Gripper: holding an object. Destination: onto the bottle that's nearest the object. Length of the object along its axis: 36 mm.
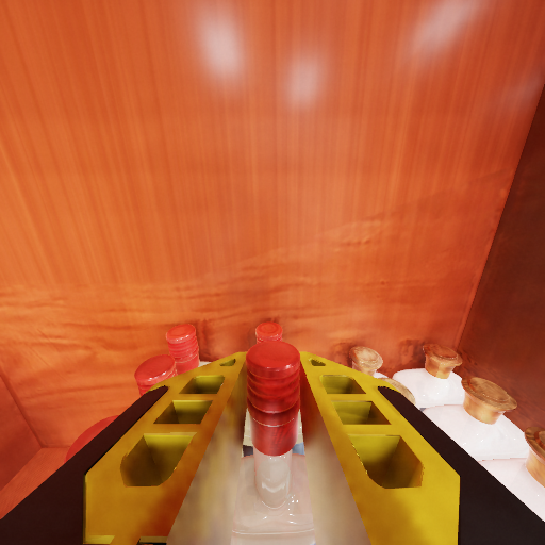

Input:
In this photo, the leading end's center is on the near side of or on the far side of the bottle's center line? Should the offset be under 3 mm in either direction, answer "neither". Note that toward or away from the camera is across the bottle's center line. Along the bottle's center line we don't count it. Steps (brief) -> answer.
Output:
Leading end at (274, 431), bottle at (272, 436)
Gap along the axis ≈ 9.1 mm
Pushed straight on, it lands at (274, 445)
Its miss has a component of 9.3 px to the near side
Scale that way ≈ 2.51 px/mm
Offset = 9.3 / 2.51 = 3.7 mm
Answer: Near side

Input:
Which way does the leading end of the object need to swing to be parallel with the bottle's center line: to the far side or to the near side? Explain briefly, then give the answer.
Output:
If it were straight, the object would be seen about 32° from end-on
It's seen about 43° from end-on
Its upper end leans 43 - 32 = 11° to the far side, so its leading end points to the near side
Answer: Far side
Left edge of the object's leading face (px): (250, 432)
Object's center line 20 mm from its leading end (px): (273, 389)
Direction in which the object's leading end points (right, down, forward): [0.01, 0.99, 0.12]
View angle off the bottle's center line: 32 degrees
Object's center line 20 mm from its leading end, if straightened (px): (273, 396)
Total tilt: 11 degrees
